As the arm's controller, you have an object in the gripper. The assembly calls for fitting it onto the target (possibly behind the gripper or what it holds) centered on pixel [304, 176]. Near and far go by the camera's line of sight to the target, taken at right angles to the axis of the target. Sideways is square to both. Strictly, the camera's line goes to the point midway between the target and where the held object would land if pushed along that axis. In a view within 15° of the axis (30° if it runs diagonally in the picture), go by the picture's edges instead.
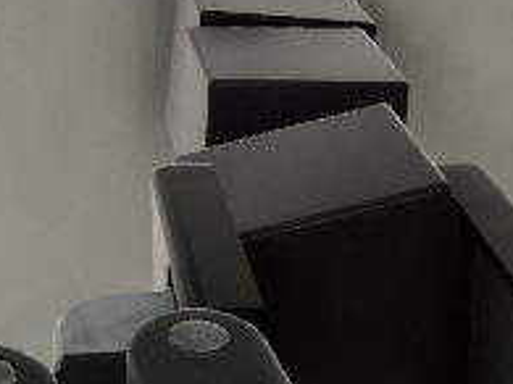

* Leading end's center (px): x=303, y=226
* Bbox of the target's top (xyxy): [199, 80, 413, 269]
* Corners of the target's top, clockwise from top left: x=208, y=80, x=413, y=82, x=397, y=269, x=199, y=267
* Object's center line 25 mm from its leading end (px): x=351, y=326
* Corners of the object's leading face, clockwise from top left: x=171, y=154, x=387, y=99, x=431, y=296, x=222, y=347
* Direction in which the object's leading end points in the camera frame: [0.01, -0.24, 0.97]
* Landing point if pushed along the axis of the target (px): x=277, y=172
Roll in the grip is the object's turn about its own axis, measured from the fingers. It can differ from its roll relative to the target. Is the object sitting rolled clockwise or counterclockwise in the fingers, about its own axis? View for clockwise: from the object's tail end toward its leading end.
Counterclockwise
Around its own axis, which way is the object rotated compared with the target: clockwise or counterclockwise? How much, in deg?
Counterclockwise, 16°
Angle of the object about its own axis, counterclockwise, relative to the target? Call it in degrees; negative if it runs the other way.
16
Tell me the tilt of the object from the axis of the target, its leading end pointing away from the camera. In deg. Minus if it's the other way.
0
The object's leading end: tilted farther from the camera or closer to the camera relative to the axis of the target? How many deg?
0°
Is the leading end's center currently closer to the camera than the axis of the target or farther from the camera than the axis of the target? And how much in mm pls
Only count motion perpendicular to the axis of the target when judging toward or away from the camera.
Closer, 2 mm
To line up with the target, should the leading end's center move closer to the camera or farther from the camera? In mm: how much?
Farther, 2 mm
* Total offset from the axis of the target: 4 mm
